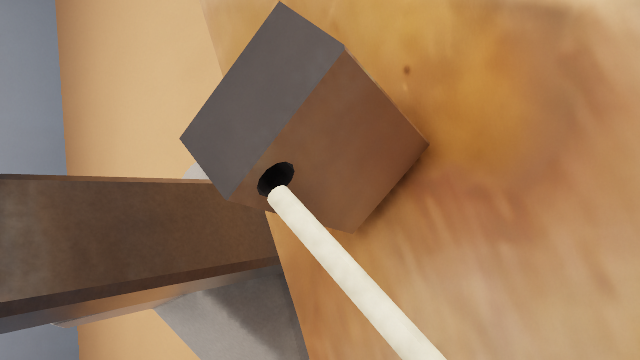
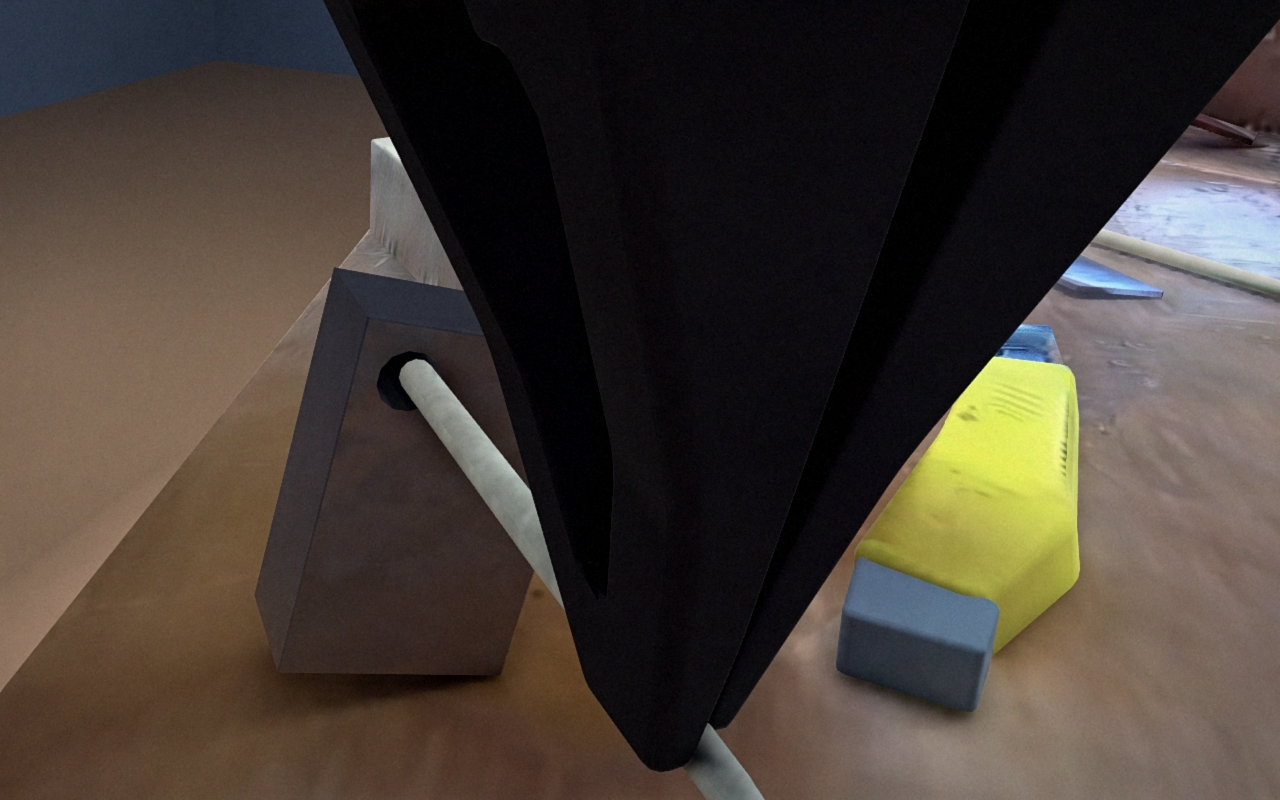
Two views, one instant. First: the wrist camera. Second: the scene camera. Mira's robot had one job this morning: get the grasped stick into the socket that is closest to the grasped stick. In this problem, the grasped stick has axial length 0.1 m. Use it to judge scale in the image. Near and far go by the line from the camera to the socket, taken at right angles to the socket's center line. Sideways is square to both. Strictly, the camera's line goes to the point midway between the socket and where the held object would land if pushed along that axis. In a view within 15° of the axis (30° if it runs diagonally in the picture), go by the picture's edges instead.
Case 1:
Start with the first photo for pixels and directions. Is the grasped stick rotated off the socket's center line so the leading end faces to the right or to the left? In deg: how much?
Left, 1°
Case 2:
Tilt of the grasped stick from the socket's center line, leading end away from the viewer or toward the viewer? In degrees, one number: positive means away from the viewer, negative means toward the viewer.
+1
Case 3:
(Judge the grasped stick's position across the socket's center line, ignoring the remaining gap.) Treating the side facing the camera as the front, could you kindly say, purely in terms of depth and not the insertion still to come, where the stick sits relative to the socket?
In front of it
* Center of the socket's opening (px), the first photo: (276, 179)
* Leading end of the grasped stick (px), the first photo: (277, 194)
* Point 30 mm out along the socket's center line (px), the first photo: (371, 286)
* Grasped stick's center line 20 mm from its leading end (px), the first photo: (341, 266)
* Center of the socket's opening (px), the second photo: (409, 381)
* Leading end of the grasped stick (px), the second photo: (416, 375)
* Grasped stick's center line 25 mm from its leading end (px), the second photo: (475, 452)
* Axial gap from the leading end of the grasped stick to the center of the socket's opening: 4.8 mm
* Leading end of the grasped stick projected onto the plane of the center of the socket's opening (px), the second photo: (407, 362)
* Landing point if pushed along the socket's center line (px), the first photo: (264, 180)
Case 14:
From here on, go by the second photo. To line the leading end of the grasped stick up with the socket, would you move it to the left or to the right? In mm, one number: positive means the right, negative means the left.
+0.1
